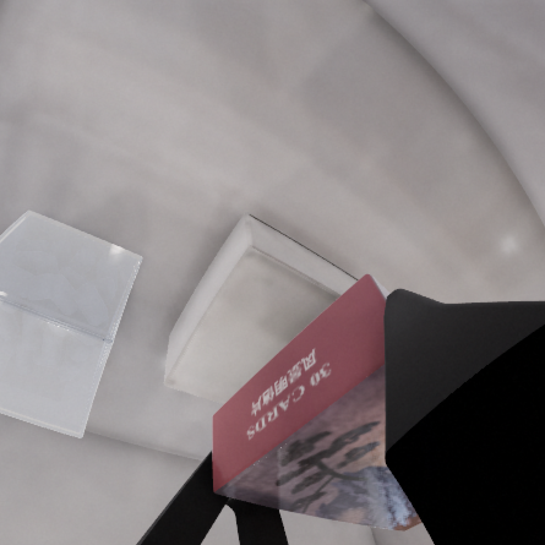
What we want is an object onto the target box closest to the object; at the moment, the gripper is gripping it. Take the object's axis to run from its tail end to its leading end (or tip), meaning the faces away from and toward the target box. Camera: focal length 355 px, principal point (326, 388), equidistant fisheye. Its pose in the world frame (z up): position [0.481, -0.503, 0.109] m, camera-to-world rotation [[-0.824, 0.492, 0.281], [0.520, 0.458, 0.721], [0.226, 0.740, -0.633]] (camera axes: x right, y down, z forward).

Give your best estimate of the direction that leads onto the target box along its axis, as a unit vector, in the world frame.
[0.00, 0.00, -1.00]
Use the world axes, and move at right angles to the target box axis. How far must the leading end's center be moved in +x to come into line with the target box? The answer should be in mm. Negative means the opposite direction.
+5
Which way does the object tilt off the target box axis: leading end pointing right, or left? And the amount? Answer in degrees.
Right, 1 degree
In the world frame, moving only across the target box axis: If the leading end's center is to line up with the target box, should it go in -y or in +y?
+y
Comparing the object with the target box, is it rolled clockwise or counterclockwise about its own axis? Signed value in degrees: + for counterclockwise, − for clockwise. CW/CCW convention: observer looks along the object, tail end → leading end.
-7
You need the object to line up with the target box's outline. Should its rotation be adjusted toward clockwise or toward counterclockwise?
It should be adjusted toward counterclockwise.
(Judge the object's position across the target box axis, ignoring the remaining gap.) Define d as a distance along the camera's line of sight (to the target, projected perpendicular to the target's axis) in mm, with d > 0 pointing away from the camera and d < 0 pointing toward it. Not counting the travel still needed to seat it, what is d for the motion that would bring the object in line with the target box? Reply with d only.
23
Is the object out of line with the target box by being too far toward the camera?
Yes
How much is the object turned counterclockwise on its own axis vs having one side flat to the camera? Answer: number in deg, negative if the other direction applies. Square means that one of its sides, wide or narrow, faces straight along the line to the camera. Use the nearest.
+24
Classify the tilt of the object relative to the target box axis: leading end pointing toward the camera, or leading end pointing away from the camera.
Away
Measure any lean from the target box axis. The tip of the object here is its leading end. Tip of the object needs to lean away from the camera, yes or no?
No
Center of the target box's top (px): (376, 398)
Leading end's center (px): (381, 413)
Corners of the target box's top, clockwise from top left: (251, 243), (505, 404), (425, 462), (160, 387)
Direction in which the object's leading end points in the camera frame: [-0.20, -0.73, 0.65]
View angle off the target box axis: 55 degrees
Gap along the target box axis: 22 mm
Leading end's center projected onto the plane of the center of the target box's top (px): (361, 362)
